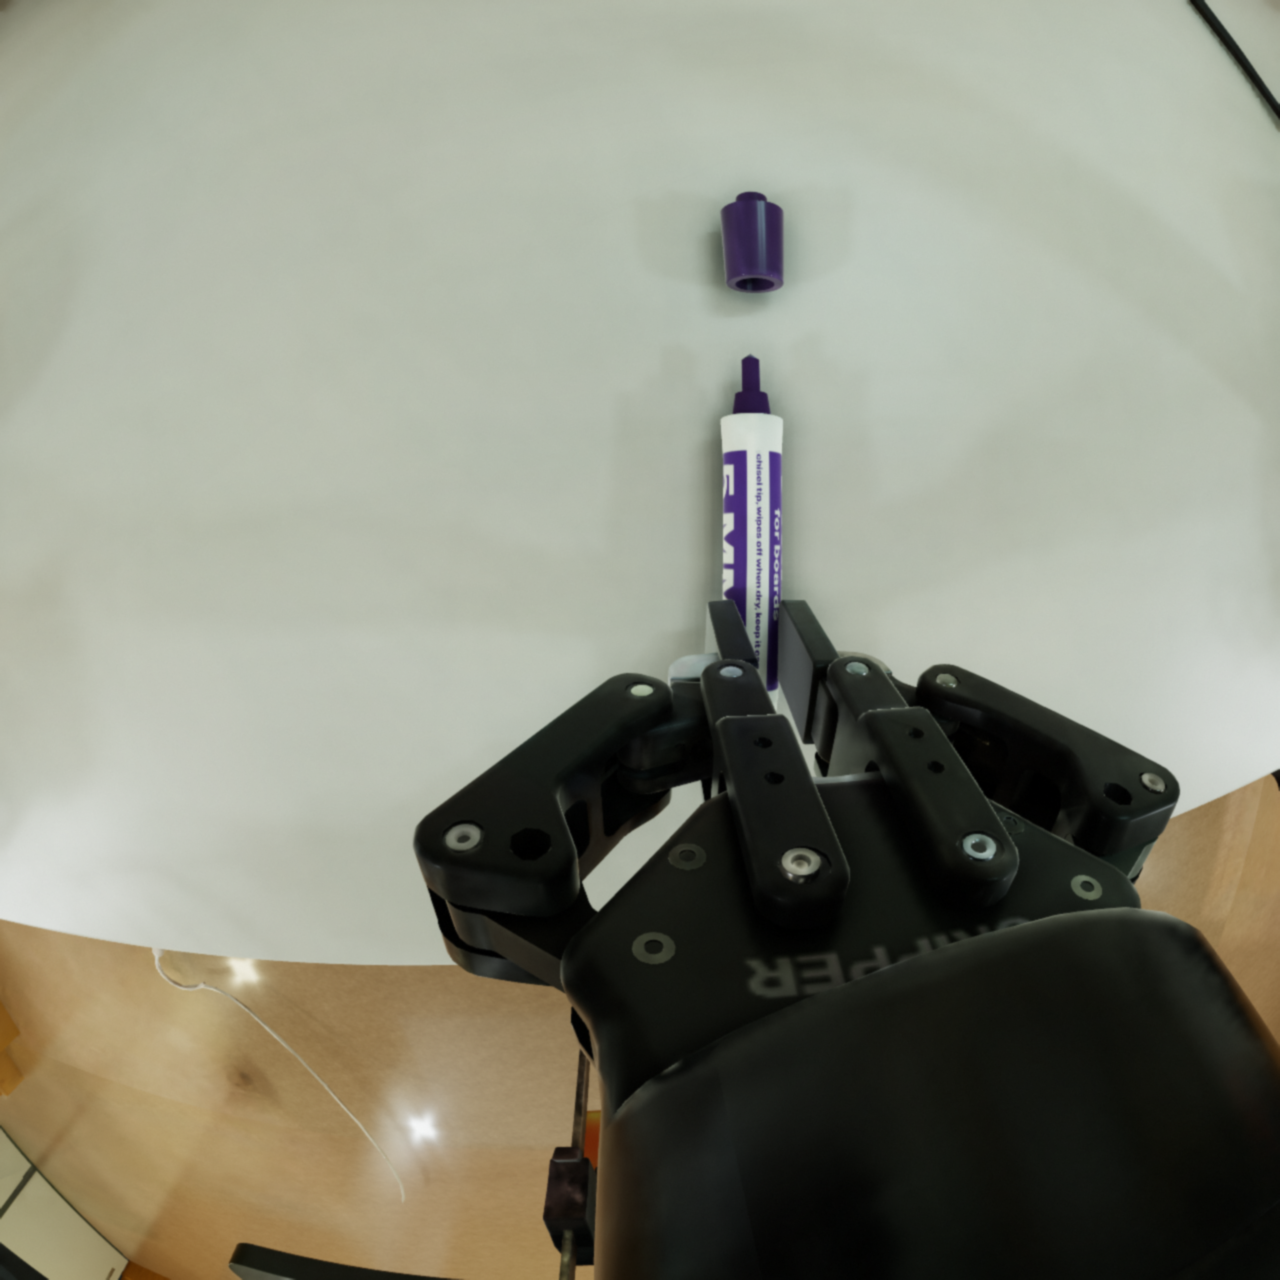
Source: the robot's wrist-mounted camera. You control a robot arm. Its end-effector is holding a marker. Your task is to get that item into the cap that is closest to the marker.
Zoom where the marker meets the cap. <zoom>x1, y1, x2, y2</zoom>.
<zoom>600, 200, 870, 470</zoom>
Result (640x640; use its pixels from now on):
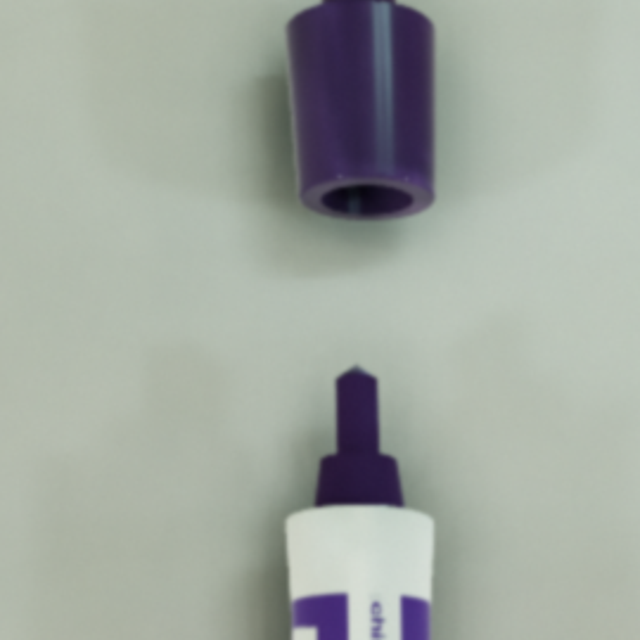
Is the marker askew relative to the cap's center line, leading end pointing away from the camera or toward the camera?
Away
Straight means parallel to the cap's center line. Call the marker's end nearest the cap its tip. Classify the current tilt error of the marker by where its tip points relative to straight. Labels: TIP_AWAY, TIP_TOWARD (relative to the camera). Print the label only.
TIP_AWAY
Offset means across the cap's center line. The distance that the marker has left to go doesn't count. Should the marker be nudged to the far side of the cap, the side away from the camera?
Yes
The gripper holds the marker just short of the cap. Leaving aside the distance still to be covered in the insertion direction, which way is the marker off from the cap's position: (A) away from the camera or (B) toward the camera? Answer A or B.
B
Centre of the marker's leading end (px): (356, 364)
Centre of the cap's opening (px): (367, 200)
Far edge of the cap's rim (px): (367, 214)
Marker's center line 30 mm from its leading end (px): (360, 611)
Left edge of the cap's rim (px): (320, 200)
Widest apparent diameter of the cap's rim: 93 px
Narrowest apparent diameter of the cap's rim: 30 px
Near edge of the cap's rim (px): (366, 184)
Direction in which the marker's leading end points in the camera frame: [0.00, -0.99, -0.14]
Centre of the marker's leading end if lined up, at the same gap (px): (371, 369)
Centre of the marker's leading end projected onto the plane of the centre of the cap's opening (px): (351, 193)
